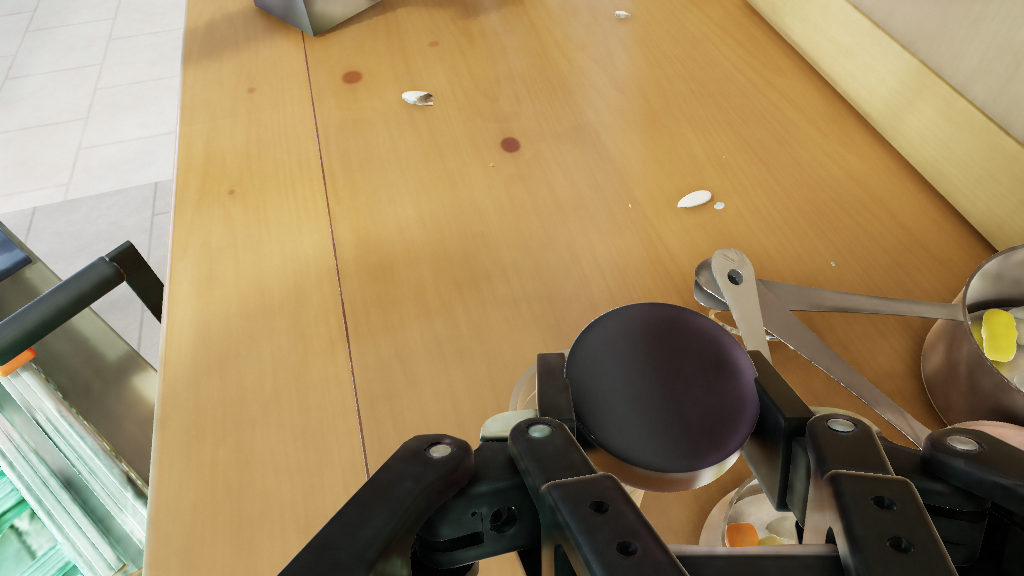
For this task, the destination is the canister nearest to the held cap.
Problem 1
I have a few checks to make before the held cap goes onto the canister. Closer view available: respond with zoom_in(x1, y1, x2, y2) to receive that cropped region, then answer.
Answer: zoom_in(460, 116, 920, 576)
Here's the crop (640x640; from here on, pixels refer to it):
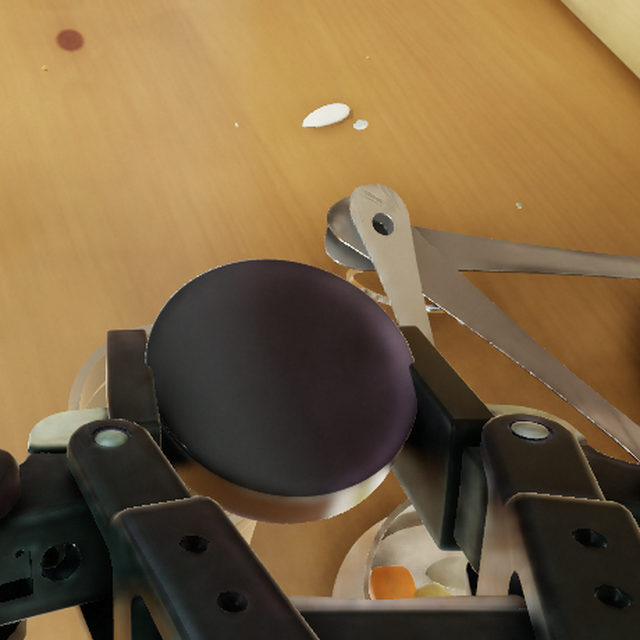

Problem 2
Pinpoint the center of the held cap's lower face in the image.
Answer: (270, 399)

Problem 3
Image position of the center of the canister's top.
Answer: (170, 409)

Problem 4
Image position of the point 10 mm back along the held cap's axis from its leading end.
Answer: (278, 371)

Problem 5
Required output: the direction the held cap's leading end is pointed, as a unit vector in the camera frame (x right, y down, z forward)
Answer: [0.04, 0.61, 0.79]

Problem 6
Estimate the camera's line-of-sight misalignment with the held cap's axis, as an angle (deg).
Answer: 29.3°

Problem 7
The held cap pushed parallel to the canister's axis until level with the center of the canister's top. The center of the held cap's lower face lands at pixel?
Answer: (262, 429)

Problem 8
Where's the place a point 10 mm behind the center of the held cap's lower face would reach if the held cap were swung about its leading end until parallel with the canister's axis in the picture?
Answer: (278, 370)

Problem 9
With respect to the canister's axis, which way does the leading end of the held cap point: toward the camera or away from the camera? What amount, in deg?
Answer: Away, 0.6°
